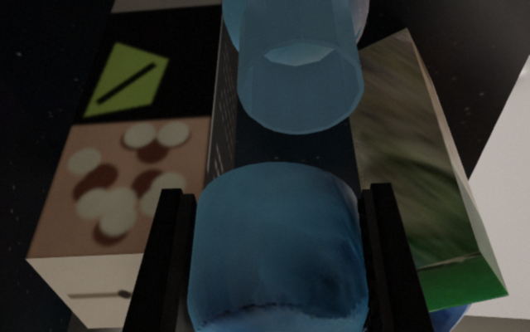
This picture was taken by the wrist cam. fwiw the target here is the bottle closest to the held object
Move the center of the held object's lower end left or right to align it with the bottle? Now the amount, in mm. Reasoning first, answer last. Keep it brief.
Leading end at x=277, y=213, bottle at x=300, y=91
Gap along the axis ≈ 28.9 mm
Pushed straight on, it lands at x=275, y=127
Its miss has a component of 26.5 px left
Scale that way ≈ 3.74 px/mm
Offset = 26.5 / 3.74 = 7.1 mm
Answer: 7.1 mm right
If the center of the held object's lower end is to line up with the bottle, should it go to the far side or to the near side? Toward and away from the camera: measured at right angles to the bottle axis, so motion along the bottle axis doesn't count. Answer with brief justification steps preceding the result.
Leading end at x=277, y=213, bottle at x=300, y=91
Gap along the axis ≈ 28.9 mm
Pushed straight on, it lands at x=275, y=127
Its miss has a component of 34.5 px to the far side
Scale that way ≈ 2.72 px/mm
Offset = 34.5 / 2.72 = 12.7 mm
Answer: near side
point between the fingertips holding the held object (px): x=277, y=215
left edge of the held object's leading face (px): x=197, y=215
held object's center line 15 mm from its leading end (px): x=277, y=269
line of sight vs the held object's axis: 56 degrees
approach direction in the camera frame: [0.00, -0.77, 0.64]
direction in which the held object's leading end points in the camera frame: [0.01, -0.77, 0.64]
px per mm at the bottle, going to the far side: 2.9
